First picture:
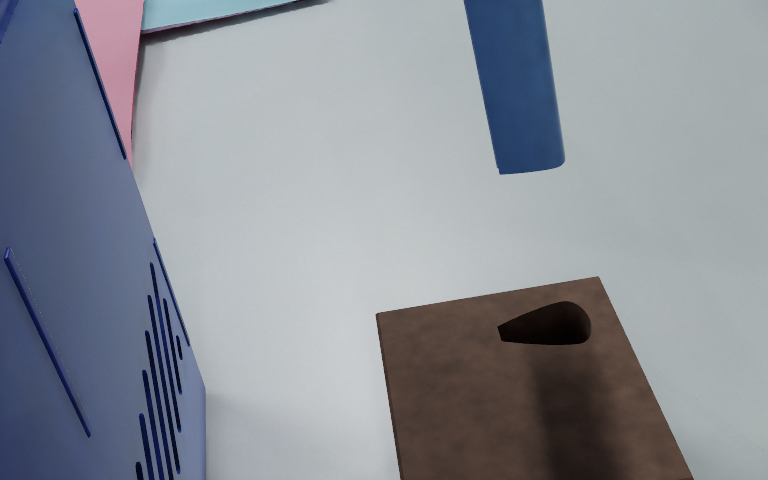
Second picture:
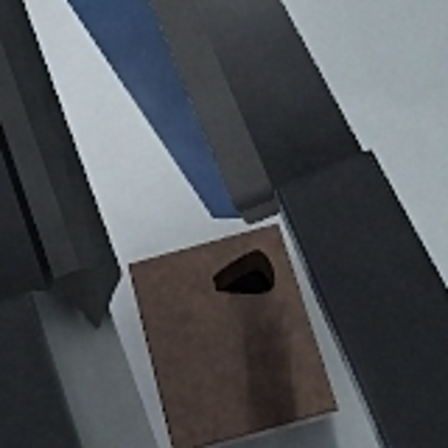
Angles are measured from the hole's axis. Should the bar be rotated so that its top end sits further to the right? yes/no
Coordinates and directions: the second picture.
yes
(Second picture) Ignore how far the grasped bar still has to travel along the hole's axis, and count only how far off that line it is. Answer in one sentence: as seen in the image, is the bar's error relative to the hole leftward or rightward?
Its error is leftward.
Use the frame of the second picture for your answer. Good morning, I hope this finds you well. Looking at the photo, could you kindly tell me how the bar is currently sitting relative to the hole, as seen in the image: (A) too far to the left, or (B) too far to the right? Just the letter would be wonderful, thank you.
A
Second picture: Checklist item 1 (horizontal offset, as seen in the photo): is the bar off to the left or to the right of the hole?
Left
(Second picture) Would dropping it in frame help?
Yes
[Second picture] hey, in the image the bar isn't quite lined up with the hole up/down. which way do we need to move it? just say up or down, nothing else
down
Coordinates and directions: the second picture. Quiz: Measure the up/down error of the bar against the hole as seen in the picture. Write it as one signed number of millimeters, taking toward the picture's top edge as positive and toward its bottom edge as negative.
+12.8 mm
